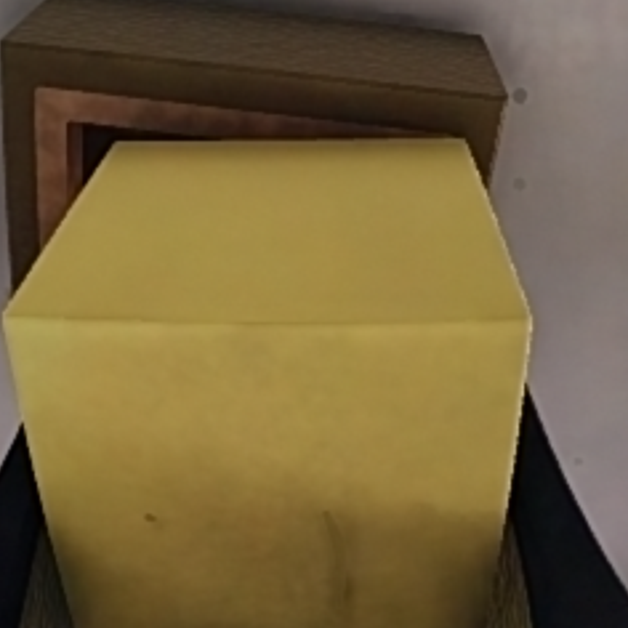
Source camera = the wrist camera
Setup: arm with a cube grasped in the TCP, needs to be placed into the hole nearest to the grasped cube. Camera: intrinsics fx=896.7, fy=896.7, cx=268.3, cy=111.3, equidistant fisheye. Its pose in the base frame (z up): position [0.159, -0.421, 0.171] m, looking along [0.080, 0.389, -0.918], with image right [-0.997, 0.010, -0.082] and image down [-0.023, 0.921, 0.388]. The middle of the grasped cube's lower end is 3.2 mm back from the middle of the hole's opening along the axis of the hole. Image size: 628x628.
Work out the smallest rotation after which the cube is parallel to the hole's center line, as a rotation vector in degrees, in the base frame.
[-5, 1, 0]

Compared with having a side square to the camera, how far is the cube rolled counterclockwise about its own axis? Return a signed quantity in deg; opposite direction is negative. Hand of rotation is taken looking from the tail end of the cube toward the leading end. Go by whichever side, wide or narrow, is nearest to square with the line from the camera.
+5.6

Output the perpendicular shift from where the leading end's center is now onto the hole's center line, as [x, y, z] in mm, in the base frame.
[12.2, 1.4, 0.0]
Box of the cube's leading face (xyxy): [113, 136, 466, 421]

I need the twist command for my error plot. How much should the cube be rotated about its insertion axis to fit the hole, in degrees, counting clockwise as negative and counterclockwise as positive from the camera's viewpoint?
-7.3°

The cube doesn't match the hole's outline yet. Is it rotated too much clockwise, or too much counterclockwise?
It's rotated too much counterclockwise.

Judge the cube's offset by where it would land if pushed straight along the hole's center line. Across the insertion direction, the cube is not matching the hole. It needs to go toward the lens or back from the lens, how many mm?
Back from the lens, 3.2 mm.

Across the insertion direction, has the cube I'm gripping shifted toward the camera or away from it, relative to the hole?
It has shifted toward the camera.

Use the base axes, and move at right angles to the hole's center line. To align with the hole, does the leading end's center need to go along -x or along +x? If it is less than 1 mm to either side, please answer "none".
+x
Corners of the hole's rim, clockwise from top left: x=66, y=120, x=417, y=161, x=366, y=424, x=73, y=385
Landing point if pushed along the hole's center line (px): x=293, y=283
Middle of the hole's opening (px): x=227, y=287
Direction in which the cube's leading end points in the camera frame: [0.07, -0.31, 0.95]
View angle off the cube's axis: 30.0°
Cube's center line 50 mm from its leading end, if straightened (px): x=269, y=498
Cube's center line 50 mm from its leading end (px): x=275, y=477

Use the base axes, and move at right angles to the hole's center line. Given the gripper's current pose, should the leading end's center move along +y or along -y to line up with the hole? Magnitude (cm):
+y, 0.14 cm

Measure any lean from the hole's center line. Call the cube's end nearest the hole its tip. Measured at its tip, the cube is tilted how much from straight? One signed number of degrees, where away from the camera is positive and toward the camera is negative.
+4.7°
